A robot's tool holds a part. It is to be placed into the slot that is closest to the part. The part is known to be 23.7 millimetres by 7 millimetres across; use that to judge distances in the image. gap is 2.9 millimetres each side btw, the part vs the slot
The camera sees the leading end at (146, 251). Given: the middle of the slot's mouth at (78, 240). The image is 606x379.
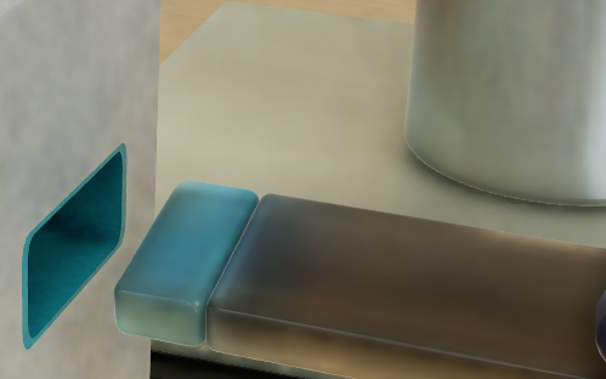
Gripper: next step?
Turn the part 11° clockwise, as seen from its tail end. Then slide it straight in.
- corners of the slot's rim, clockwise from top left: (27, 240), (123, 147), (121, 240), (28, 345)
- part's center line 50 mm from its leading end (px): (585, 330)
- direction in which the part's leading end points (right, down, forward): [-0.94, -0.16, 0.29]
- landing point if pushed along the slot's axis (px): (78, 239)
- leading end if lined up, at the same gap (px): (146, 252)
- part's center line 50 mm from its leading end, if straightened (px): (585, 329)
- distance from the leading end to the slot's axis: 0.2 mm
